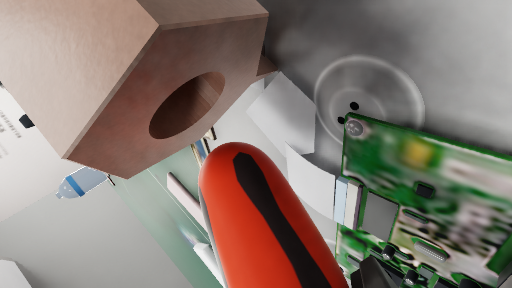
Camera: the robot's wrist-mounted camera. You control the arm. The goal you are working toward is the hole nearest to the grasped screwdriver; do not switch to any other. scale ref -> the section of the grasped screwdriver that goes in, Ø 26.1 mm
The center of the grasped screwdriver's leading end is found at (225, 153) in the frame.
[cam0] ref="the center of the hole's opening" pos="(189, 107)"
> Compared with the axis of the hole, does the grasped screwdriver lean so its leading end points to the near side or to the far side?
far side
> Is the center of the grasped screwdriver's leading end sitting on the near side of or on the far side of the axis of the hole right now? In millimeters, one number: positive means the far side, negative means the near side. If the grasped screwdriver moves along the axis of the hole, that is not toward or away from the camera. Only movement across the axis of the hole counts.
+11.3
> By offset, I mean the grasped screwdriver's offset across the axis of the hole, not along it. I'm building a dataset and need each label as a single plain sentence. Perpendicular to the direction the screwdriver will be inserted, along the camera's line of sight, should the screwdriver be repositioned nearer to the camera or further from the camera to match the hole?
It should be repositioned nearer to the camera.
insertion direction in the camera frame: [-0.67, -0.73, 0.12]
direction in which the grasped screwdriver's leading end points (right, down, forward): [-0.41, -0.71, 0.56]
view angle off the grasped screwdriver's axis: 54 degrees
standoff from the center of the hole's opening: 15.1 mm
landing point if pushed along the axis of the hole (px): (195, 120)
